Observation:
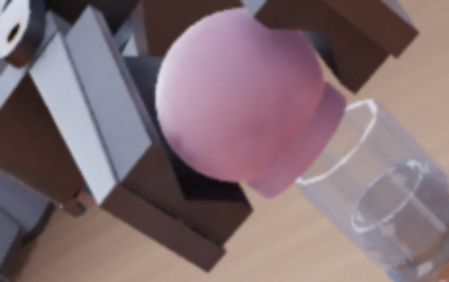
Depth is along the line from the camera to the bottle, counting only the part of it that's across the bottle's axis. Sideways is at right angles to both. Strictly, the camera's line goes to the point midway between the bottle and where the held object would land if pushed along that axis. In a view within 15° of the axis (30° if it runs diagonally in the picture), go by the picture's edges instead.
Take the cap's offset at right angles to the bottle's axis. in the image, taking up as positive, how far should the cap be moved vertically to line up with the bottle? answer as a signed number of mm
+3.8 mm

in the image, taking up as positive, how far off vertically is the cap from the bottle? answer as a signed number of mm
-3.8 mm

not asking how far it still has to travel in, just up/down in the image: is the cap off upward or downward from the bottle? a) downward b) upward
a

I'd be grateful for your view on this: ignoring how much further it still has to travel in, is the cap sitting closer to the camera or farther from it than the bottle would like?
closer

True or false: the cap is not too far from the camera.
True

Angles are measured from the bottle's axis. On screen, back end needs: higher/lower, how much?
Higher, 5.5°

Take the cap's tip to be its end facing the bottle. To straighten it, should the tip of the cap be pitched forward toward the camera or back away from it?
The tip should be pitched back away from the camera.
